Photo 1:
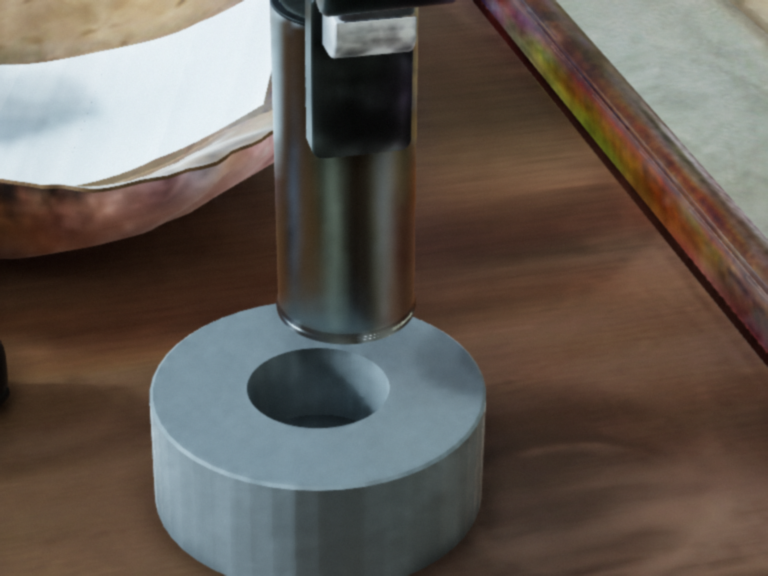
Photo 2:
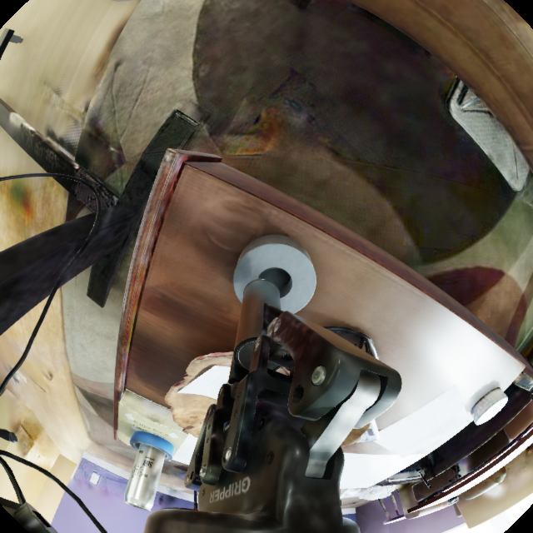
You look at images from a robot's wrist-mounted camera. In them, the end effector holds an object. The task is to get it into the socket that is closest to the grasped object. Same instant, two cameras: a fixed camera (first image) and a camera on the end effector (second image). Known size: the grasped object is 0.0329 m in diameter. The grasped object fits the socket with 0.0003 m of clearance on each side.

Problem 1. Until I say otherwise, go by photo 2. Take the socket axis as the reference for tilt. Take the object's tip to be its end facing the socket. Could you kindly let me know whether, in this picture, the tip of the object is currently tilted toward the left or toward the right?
The tip is tilted toward the left.
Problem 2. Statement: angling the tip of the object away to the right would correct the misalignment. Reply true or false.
true
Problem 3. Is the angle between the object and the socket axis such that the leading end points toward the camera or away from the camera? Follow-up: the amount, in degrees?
Away, 1°
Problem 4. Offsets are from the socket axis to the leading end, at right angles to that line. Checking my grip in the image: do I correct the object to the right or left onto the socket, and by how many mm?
Right, 11.3 mm
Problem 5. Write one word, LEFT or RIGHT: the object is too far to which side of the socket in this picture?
LEFT
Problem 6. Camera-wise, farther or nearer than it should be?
Farther
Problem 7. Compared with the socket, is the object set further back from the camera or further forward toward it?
Further back
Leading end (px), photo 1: x=346, y=305
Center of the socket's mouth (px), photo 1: x=318, y=386
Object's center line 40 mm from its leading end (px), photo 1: x=345, y=157
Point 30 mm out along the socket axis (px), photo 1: x=317, y=277
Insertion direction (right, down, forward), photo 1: [-0.01, 0.85, 0.52]
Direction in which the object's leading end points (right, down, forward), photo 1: [0.00, 0.83, 0.55]
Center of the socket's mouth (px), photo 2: x=274, y=283
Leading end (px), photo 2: x=261, y=295
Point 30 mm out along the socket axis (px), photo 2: x=274, y=300
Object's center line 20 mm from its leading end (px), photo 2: x=261, y=306
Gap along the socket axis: 16.6 mm
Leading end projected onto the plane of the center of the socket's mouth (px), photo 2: x=262, y=286
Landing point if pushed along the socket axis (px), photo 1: x=346, y=364
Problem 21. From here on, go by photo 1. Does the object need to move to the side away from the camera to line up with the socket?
No
